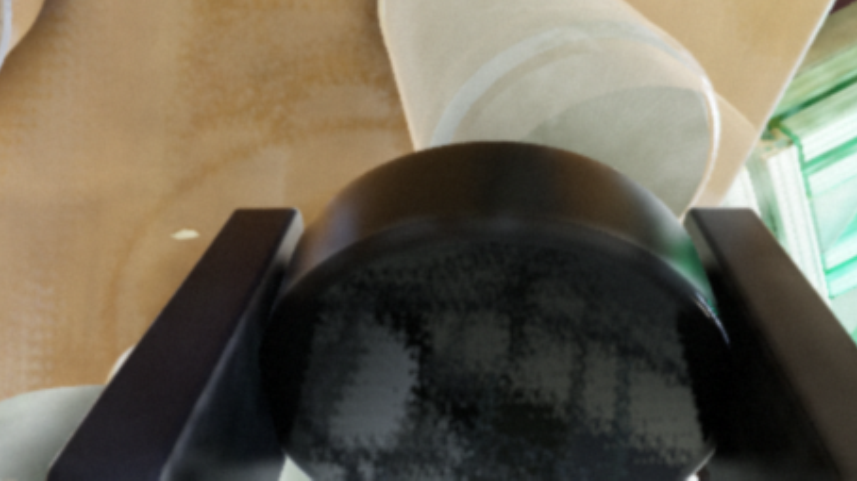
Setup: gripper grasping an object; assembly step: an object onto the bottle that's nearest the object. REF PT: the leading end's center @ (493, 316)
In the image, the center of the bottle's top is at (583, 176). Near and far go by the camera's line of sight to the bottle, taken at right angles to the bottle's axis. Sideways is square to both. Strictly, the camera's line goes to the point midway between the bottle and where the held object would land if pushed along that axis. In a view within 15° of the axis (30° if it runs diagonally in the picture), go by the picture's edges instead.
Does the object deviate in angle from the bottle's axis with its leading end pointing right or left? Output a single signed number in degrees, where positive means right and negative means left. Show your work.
Leading end at (493, 316)
10 mm back along its center line: (493, 392)
If it were straight, that would be at (517, 390)
The difference has a component of 22.6 px left
At about 10.33 px/mm, that's 22.6 / 10.33 = 2.2 mm
Its rear end leans asin(2.2 / 10) = 13° that way, so its leading end points right
Answer: 13
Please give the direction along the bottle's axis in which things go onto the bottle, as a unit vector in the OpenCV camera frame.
[-0.21, -0.50, 0.84]
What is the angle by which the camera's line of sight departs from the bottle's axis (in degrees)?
40°
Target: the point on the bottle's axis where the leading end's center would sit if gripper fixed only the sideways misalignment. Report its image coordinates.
(649, 279)
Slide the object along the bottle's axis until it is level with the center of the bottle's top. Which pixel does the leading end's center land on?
(456, 203)
